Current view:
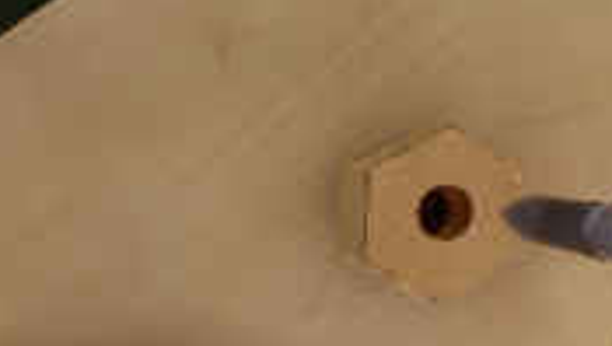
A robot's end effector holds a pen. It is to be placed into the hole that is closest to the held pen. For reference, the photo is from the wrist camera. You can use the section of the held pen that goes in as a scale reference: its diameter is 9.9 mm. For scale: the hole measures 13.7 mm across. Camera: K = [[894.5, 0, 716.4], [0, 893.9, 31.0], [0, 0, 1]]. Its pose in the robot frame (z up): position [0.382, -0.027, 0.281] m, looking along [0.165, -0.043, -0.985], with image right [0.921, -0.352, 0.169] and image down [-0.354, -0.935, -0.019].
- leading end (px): [503, 213]
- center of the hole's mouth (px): [446, 212]
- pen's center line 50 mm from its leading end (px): [604, 230]
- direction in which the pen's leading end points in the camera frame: [-0.54, 0.11, 0.83]
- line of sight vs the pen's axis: 20°

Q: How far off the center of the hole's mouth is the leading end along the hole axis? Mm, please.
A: Can't tell exactly when looking along the axis: about 15 to 40 mm. A look from the side would settle it.
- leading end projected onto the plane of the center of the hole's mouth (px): [462, 211]

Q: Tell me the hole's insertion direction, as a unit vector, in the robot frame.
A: [-0.39, 0.00, -0.92]

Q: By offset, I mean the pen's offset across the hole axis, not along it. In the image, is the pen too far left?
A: No

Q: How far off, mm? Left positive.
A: -4.1 mm

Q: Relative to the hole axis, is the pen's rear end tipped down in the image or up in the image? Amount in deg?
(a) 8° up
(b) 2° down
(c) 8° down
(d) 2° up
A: b

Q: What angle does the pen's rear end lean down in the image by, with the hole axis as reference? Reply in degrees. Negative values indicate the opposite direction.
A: +2

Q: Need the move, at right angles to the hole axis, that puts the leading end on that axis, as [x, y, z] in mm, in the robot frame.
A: [-3.5, 1.5, 1.5]

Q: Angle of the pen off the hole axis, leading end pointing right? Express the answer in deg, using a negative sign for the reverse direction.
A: -2

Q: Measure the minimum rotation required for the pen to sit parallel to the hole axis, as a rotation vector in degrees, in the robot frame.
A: [-3, -1, 1]

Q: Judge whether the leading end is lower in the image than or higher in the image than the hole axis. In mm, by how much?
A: higher, 0.2 mm
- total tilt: 3°
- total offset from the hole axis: 4.1 mm
